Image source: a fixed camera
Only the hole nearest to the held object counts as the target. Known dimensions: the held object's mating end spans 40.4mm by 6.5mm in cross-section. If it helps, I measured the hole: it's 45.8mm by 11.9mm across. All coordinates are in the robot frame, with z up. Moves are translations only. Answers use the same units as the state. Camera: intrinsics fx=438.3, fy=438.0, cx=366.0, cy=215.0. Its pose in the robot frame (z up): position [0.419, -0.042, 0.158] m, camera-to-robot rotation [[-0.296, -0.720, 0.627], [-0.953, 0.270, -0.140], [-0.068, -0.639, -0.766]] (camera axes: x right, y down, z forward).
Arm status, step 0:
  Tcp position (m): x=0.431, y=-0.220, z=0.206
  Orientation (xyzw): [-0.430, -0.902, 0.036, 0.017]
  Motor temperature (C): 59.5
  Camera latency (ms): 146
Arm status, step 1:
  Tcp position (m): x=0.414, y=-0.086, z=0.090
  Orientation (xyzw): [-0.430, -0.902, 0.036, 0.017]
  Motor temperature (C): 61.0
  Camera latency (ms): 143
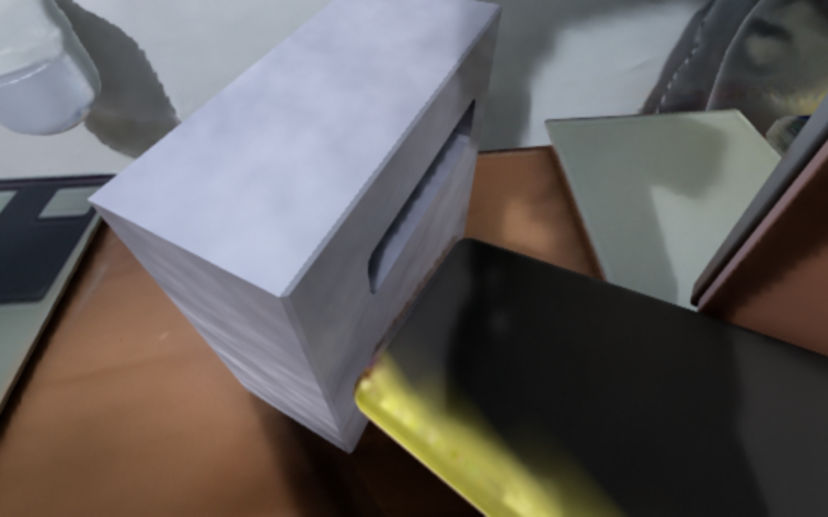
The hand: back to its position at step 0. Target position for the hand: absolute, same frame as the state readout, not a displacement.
x=0.431, y=-0.220, z=0.206
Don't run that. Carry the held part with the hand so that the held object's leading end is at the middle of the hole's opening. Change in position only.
x=0.017, y=-0.010, z=0.012
